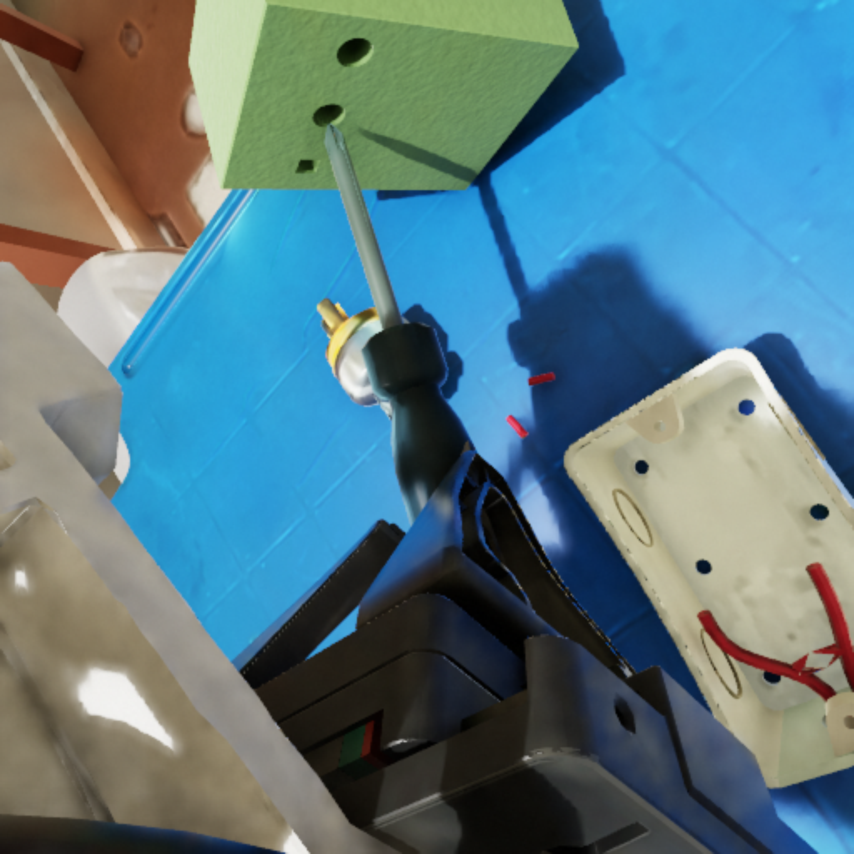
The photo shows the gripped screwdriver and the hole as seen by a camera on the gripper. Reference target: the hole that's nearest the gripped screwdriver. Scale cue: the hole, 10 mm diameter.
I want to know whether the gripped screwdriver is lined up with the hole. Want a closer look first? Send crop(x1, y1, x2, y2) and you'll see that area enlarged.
crop(220, 80, 390, 250)
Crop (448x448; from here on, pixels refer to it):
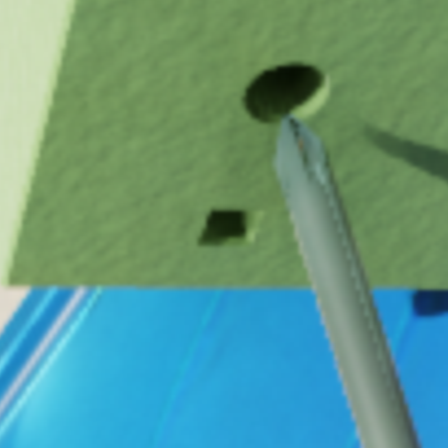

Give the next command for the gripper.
It's lined up and straight, so guide it straight in.
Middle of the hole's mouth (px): (286, 94)
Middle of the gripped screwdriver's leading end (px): (288, 117)
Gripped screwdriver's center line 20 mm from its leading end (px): (337, 272)
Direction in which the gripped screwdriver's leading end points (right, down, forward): [-0.30, -0.94, 0.18]
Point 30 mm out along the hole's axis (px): (354, 330)
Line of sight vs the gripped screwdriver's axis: 54°
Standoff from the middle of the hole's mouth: 0.003 m
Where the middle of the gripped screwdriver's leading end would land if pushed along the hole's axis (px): (282, 96)
